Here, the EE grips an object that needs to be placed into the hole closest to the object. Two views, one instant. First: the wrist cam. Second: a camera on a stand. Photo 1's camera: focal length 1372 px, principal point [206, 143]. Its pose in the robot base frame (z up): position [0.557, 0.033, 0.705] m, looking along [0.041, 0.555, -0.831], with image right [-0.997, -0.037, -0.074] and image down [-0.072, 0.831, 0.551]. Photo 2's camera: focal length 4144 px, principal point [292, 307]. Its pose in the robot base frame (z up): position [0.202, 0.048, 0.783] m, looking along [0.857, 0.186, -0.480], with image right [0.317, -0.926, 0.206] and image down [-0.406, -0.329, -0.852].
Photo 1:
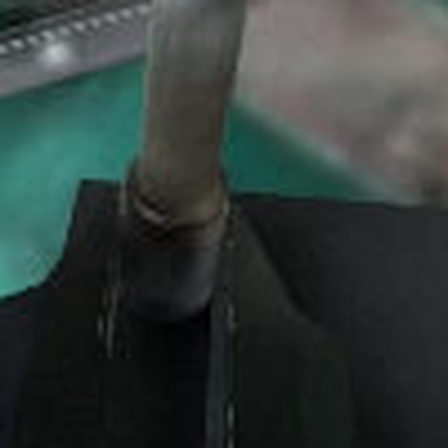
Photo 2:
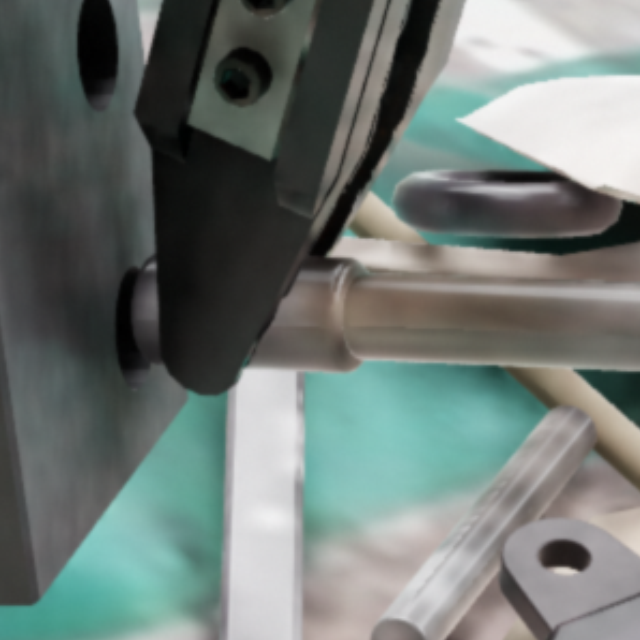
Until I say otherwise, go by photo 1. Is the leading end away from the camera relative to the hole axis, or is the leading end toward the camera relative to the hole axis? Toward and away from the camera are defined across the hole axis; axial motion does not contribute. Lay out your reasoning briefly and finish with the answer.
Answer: Photo 1: leading end at [166, 282], hole at [170, 276]
Photo 2: leading end at [152, 307], hole at [134, 328]
Let g be the gap along the axis, d the offset away from photo 1's camera, and s the offset to the right in photo 1
s ≈ -0.5 mm
In photo 1 it looks -0.7 mm out along the axis: 0.52 g + 0.85 d = -0.7
In photo 2 it looks 1.8 mm out along the axis: 0.95 g + 0.19 d - 0.25 s = 1.8
Solving: g = 2.2 mm, d = -2.2 mm
=> toward
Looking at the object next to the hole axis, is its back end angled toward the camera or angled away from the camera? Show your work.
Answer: Leading end at [166, 282]
50 mm back along its center line: [191, 20]
If it were straight, that would be at [121, 14]
The difference has a component of 14.2 px toward the camera
At about 7.83 px/mm, that's 14.2 / 7.83 = 1.8 mm
Its back end leans asin(1.8 / 50) = 2° that way, so its leading end points away from the camera
=> toward
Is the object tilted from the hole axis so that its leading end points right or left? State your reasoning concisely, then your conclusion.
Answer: Leading end at [166, 282]
50 mm back along its center line: [191, 20]
If it were straight, that would be at [121, 14]
The difference has a component of 67.7 px right
At about 10.5 px/mm, that's 67.7 / 10.5 = 6.4 mm
Its back end leans asin(6.4 / 50) = 7° that way, so its leading end points left
=> left
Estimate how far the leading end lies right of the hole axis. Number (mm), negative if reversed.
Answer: -0.5
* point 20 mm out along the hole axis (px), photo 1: [155, 186]
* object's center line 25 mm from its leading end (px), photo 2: [374, 316]
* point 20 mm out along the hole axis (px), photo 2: [319, 325]
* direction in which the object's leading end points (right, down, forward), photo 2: [-0.92, -0.04, 0.39]
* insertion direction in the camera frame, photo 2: [-0.96, 0.02, 0.28]
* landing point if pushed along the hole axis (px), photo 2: [131, 308]
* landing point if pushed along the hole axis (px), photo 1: [168, 291]
